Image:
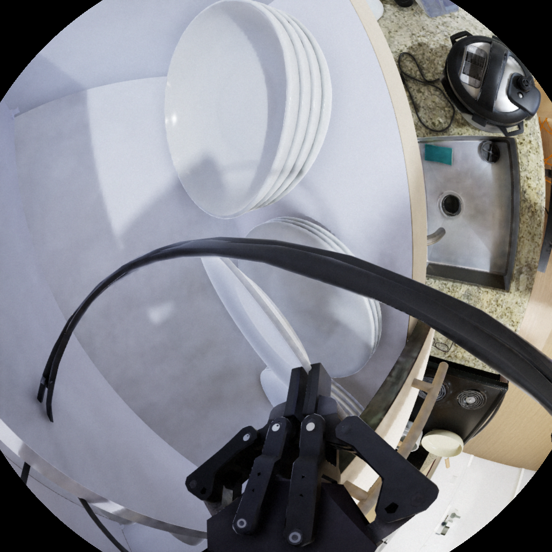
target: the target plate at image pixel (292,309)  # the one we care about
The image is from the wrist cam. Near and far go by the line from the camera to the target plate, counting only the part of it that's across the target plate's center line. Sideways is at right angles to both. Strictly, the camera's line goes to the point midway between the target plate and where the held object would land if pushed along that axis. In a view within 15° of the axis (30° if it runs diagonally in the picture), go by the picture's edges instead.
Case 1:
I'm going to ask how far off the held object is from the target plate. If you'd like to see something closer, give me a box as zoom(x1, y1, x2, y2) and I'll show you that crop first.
zoom(160, 140, 470, 450)
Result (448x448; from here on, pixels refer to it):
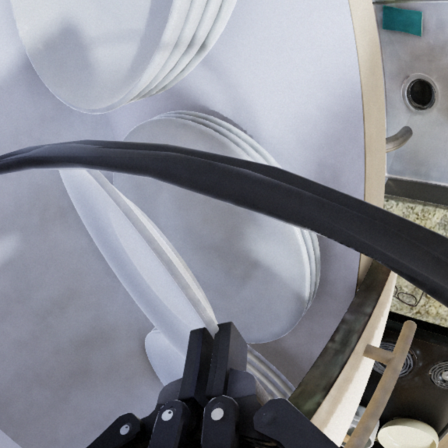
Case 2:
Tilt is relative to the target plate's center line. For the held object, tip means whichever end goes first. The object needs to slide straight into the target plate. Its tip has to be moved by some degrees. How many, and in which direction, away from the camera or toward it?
14 degrees, away from the camera.
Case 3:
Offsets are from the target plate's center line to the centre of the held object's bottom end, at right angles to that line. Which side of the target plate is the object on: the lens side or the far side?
the lens side
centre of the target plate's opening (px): (190, 245)
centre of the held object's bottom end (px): (159, 266)
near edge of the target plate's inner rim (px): (265, 188)
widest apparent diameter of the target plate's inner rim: 245 px
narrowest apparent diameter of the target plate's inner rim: 143 px
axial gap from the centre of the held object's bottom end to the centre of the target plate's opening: 42.7 mm
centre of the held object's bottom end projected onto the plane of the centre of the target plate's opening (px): (197, 238)
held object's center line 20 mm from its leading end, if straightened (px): (138, 280)
